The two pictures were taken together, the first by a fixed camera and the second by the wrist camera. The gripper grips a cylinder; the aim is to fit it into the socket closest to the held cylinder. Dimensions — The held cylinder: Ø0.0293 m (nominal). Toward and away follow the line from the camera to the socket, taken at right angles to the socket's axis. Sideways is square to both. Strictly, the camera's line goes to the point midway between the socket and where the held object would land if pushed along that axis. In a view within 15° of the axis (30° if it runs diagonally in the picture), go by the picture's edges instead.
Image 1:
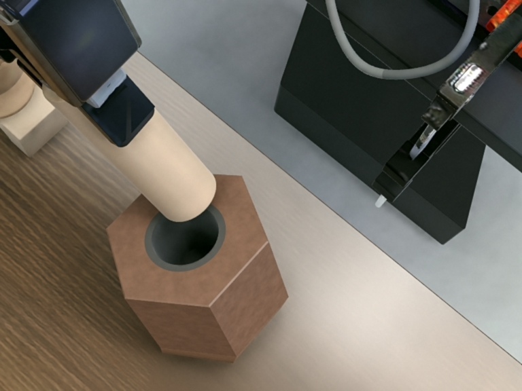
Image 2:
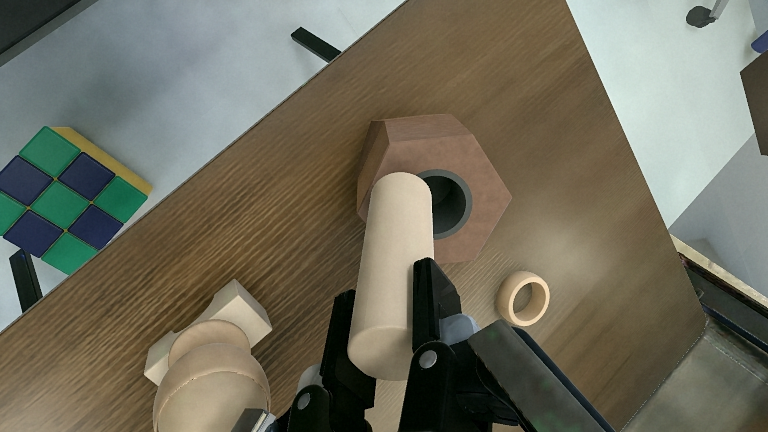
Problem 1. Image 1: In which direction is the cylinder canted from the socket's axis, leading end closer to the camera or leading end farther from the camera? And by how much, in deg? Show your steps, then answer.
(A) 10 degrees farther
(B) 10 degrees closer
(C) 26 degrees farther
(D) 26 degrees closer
If it were straight, the cylinder would be seen about 37° from end-on
It's seen about 47° from end-on
Its rear end leans 47 - 37 = 10° farther from the camera, so its leading end points closer to the camera
So: B
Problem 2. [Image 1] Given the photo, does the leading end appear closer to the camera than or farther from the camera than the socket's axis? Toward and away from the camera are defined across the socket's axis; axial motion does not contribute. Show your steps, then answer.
Image 1: leading end at (189, 195), socket at (184, 234)
Image 2: leading end at (401, 197), socket at (434, 205)
Let g be the gap along the axis, d the offset away from image 1's camera, and s the offset to the right in image 1
s ≈ 9.7 mm
In image 1 it looks 15.1 mm out along the axis: 0.57 g + 0.82 d - 0.02 s = 15.1
In image 2 it looks -13.5 mm across the axis (right is positive): -0.98 d + 0.2 s = -13.5
Solving: g = 4.2 mm, d = 15.8 mm
So: farther
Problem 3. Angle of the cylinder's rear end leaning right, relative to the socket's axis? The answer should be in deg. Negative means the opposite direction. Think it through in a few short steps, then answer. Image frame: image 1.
Leading end at (189, 195)
30 mm back along its center line: (154, 159)
If it were straight, that would be at (171, 158)
The difference has a component of 15.2 px left
At about 2.3 px/mm, that's 15.2 / 2.3 = 6.6 mm
Its rear end leans asin(6.6 / 30) = 13° that way, so its leading end points right
So: -13
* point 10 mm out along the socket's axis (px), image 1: (179, 223)
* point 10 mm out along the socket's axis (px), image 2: (437, 213)
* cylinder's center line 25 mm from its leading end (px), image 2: (399, 229)
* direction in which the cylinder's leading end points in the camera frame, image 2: [0.06, -0.60, 0.79]
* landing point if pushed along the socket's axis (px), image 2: (400, 194)
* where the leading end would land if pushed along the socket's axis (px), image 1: (191, 200)
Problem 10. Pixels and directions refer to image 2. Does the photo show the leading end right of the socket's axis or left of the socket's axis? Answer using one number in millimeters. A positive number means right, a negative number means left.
-14.5
